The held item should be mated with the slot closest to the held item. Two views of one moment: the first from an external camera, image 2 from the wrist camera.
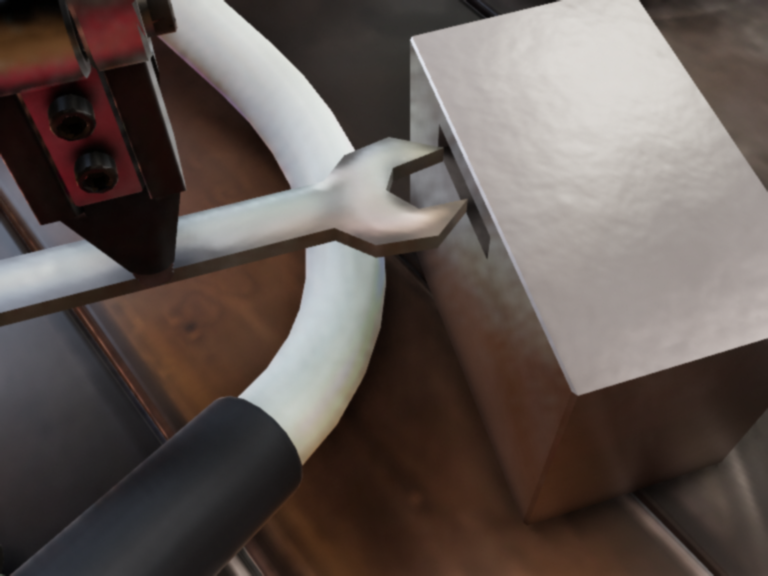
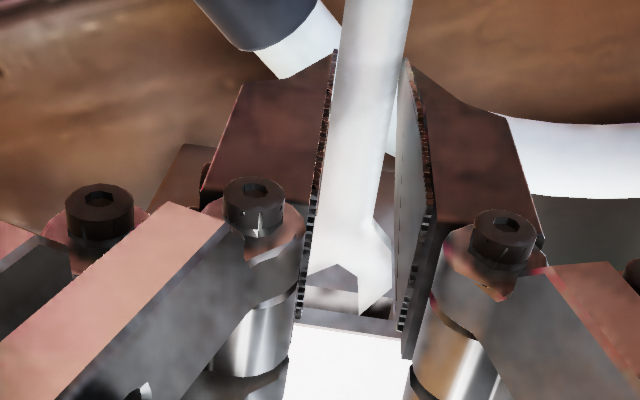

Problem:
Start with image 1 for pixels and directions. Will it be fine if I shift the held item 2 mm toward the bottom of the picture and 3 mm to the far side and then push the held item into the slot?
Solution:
Yes. It's already straight, so go ahead.
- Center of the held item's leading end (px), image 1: [456, 180]
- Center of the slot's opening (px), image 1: [462, 190]
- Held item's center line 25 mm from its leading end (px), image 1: [329, 210]
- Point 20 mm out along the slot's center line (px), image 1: [364, 216]
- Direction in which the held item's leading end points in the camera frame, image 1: [0.96, -0.25, 0.15]
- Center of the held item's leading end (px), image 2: [329, 306]
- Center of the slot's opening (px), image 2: [330, 299]
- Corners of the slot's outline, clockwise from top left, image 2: [271, 279], [393, 298], [392, 320], [265, 301]
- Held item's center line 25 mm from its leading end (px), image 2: [344, 215]
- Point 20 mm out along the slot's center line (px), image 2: [342, 228]
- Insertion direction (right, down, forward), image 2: [-0.11, 0.83, 0.54]
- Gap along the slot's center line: 2 mm
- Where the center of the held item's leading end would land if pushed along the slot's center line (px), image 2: [328, 311]
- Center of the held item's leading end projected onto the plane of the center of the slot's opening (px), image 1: [464, 178]
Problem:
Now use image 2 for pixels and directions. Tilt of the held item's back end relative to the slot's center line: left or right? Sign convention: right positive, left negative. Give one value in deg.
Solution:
1
